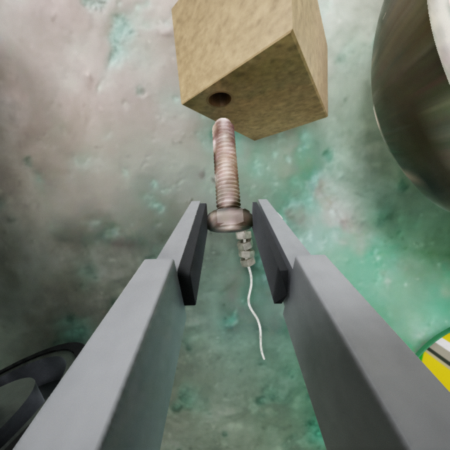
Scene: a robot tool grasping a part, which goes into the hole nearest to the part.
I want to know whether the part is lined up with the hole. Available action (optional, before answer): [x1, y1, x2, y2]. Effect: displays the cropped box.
[120, 60, 300, 240]
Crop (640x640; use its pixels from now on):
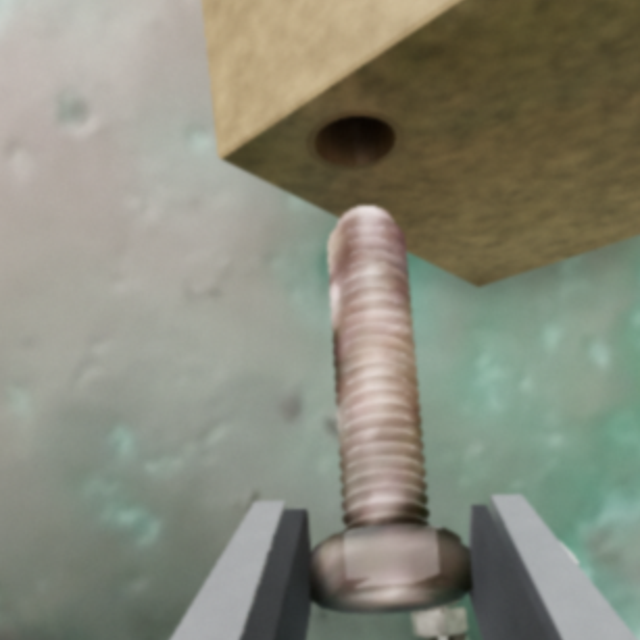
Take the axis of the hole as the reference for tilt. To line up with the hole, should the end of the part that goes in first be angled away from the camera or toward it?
toward
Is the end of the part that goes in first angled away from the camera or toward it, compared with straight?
away
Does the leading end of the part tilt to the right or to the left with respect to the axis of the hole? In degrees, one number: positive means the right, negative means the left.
0
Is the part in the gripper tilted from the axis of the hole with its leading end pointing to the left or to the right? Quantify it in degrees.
0 deg
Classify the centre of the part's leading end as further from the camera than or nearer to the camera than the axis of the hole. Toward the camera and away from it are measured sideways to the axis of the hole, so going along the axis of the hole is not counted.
nearer
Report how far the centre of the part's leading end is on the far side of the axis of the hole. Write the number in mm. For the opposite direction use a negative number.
-3.5
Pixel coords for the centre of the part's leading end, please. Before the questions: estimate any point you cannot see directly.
x=365, y=230
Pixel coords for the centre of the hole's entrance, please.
x=354, y=142
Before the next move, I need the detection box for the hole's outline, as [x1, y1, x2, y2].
[314, 116, 395, 165]
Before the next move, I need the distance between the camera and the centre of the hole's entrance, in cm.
11.6 cm
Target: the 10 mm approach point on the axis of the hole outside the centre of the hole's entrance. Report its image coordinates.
x=360, y=211
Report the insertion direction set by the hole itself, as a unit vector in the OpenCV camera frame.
[-0.08, -0.99, -0.12]
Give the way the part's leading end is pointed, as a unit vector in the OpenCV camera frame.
[-0.06, -0.97, 0.22]
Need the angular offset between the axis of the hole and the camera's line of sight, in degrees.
61 deg
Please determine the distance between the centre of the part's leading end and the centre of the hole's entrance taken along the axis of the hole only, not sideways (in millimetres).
14.3 mm
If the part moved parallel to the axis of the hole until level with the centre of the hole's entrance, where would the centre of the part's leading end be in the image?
x=357, y=128
